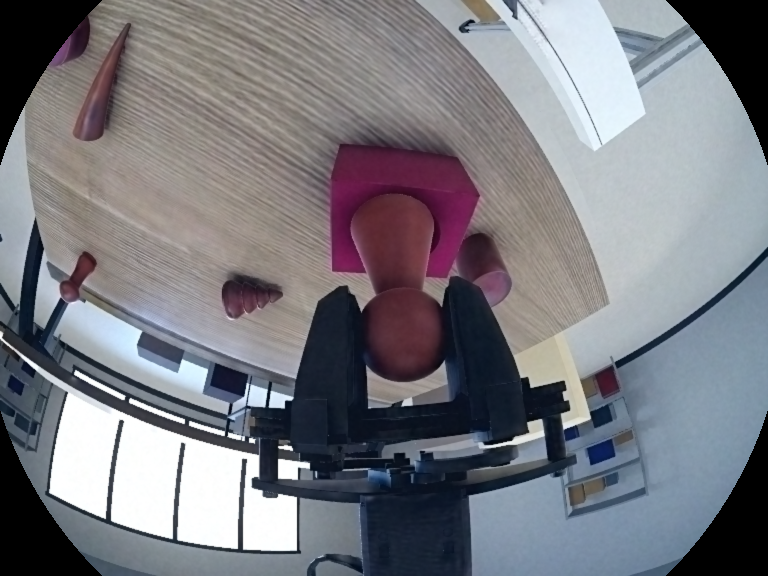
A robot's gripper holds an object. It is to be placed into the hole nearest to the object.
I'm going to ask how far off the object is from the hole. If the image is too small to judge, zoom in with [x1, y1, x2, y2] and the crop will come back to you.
[240, 120, 580, 460]
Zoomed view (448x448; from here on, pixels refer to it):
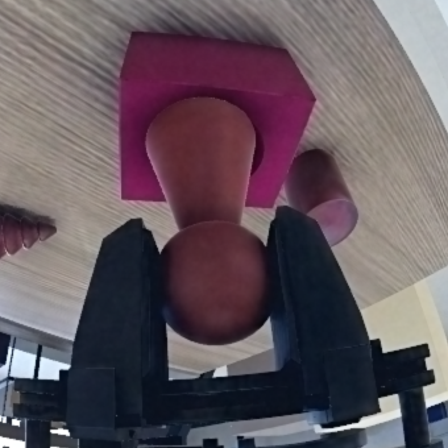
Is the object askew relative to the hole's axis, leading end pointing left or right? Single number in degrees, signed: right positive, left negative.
0
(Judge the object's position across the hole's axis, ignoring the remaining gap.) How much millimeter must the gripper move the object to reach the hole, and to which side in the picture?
3 mm to the right
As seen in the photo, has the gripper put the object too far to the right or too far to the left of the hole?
It has put it too far to the left.
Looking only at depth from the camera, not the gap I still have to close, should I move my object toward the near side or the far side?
Toward the far side.
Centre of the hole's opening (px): [210, 154]
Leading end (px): [200, 142]
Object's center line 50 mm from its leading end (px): [211, 261]
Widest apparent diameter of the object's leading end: 109 px
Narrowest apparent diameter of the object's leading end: 84 px
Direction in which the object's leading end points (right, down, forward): [-0.04, -0.78, 0.63]
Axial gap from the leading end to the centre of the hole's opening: 3 mm
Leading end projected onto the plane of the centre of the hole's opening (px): [200, 137]
